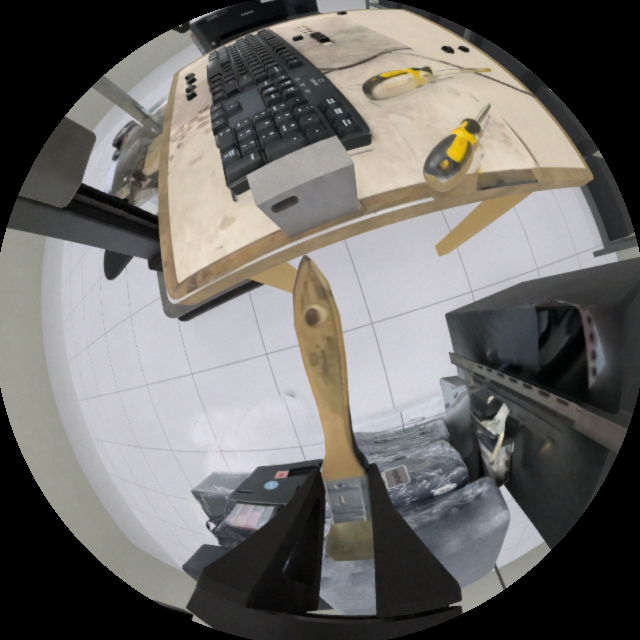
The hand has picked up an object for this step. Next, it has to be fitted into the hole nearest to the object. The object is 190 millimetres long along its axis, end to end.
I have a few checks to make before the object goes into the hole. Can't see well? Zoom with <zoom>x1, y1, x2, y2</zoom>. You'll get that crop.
<zoom>230, 170, 450, 390</zoom>
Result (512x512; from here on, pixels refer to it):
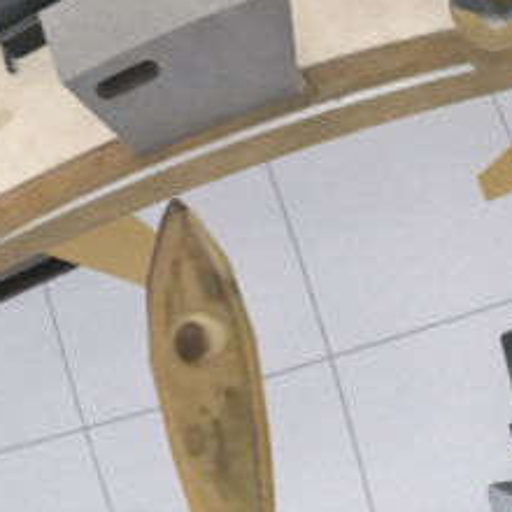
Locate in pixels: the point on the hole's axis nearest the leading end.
(173, 201)
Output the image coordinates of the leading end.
(175, 201)
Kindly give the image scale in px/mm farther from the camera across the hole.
2.1
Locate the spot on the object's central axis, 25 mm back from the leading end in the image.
(194, 306)
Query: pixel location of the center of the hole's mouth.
(127, 80)
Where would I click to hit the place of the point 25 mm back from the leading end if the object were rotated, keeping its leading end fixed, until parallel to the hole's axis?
(214, 303)
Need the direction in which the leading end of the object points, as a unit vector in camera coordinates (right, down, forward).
[-0.18, -0.97, 0.18]
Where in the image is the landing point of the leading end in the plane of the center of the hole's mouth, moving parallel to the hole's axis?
(129, 80)
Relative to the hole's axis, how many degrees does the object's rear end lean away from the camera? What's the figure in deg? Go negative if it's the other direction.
-8
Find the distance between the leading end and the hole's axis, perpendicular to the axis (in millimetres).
1
